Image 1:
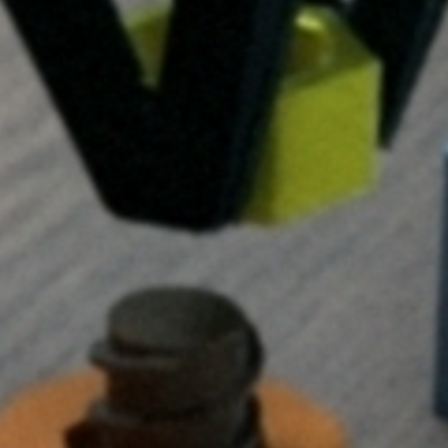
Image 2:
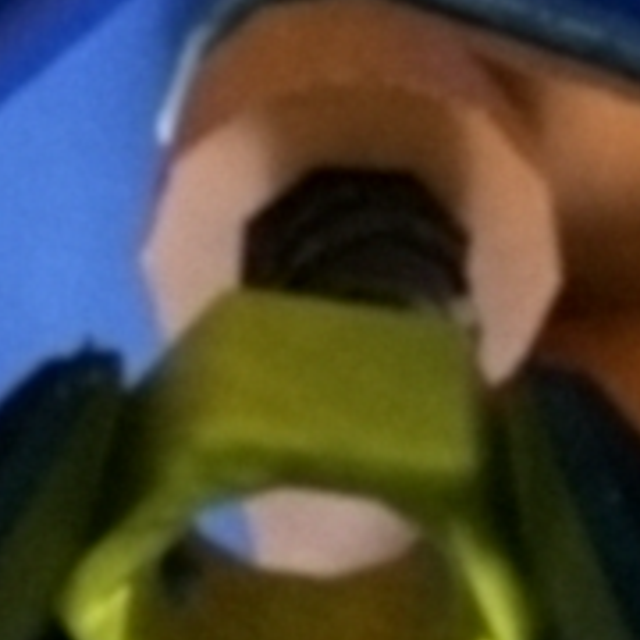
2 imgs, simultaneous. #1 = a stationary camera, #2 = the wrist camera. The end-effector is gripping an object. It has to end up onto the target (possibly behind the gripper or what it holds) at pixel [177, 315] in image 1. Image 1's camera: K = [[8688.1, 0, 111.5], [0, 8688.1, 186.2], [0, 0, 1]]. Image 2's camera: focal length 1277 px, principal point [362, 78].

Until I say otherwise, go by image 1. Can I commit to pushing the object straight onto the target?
No. Swing the object's back end 5° closer to the camera, pivoting on its leading end. Shift the object 5 mm left and 3 mm closer to the camera. Then push it straight on.
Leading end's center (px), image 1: [227, 175]
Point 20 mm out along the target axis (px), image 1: [183, 158]
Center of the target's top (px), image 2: [372, 359]
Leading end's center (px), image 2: [314, 459]
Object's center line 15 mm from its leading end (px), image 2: [303, 617]
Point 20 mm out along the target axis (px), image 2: [388, 515]
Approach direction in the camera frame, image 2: [-0.05, -0.38, 0.92]
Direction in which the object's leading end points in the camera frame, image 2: [0.01, -0.42, 0.91]
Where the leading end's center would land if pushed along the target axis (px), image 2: [310, 337]
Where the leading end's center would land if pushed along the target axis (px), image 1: [222, 304]
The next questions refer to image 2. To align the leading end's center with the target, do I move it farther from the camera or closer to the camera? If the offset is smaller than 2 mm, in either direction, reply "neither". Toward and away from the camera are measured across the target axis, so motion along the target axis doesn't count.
Farther
